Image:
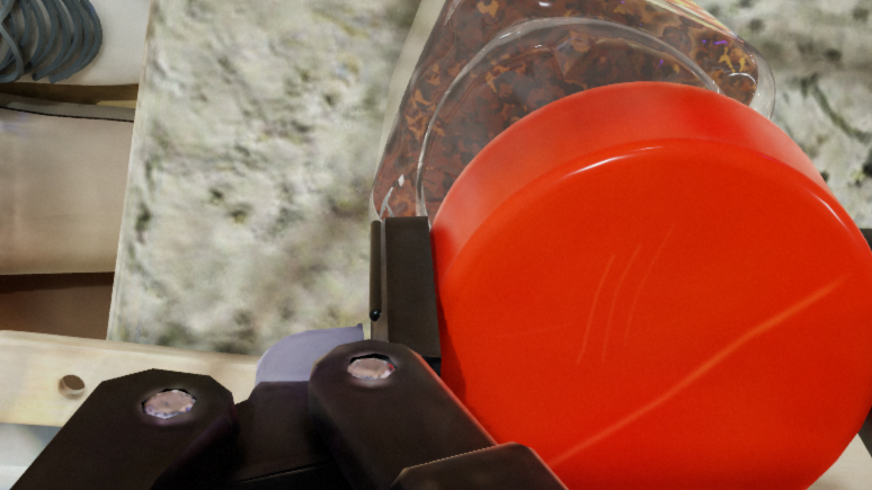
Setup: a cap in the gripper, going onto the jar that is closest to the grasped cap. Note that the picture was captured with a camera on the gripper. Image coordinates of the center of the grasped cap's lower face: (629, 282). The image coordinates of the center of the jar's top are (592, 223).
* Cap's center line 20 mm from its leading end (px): (656, 357)
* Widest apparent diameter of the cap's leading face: 422 px
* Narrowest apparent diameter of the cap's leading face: 372 px
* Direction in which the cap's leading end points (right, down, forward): [-0.05, -0.42, 0.91]
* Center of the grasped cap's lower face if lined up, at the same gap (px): (605, 262)
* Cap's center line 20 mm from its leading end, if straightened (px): (651, 344)
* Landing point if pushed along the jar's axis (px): (615, 242)

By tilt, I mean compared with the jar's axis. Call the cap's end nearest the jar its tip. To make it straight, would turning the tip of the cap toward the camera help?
No

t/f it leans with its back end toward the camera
false

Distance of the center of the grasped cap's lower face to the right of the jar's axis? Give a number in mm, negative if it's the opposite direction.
2.3

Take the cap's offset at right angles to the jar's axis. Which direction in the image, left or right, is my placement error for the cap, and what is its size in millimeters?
Right, 2.3 mm

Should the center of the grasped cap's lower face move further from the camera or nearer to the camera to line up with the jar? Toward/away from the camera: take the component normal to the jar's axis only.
Nearer
